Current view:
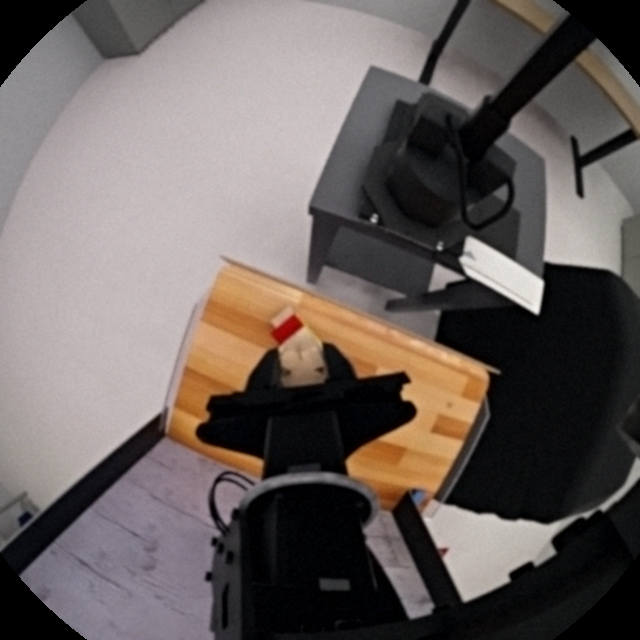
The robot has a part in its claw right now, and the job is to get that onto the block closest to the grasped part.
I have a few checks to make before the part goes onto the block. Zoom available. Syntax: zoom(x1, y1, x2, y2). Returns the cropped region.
zoom(220, 300, 320, 400)
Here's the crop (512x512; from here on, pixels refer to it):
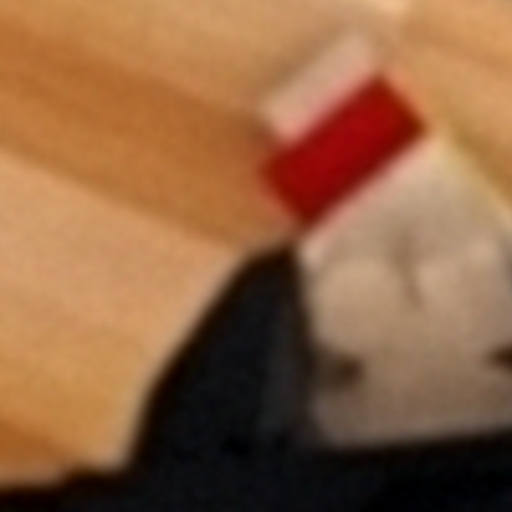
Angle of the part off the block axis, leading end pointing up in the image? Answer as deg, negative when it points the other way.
10.5
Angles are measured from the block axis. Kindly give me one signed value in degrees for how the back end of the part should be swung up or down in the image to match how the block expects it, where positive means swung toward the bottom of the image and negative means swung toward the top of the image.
-10.5°
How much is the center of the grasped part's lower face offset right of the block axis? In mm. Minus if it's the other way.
0
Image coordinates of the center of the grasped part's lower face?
(420, 292)
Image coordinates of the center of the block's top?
(422, 264)
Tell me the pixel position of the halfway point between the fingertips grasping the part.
(419, 313)
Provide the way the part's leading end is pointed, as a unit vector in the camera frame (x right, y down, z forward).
[-0.06, -0.18, 0.98]
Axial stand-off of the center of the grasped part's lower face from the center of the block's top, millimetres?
Unclear from nearly end-on: about 16 to 40 mm. A look from the side would settle it.
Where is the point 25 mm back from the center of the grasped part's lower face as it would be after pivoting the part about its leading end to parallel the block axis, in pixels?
(420, 321)
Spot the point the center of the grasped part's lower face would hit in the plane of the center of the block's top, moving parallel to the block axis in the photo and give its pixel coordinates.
(421, 262)
